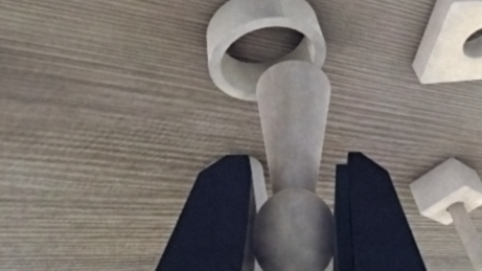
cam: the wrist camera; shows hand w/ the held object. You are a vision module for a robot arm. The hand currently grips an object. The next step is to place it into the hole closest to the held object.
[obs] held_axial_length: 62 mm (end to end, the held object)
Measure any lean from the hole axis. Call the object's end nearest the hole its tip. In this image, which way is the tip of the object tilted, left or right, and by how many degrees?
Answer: Right, 9 degrees
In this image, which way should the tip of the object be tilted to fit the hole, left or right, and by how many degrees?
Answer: Left, 9 degrees
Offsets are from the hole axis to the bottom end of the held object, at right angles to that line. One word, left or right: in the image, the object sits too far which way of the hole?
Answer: right
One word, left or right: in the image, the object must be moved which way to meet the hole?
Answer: left
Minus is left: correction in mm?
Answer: -6 mm
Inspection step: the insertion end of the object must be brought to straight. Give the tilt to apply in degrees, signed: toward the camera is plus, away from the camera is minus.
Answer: 13°
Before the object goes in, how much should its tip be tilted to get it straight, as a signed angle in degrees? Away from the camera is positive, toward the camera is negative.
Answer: -13°
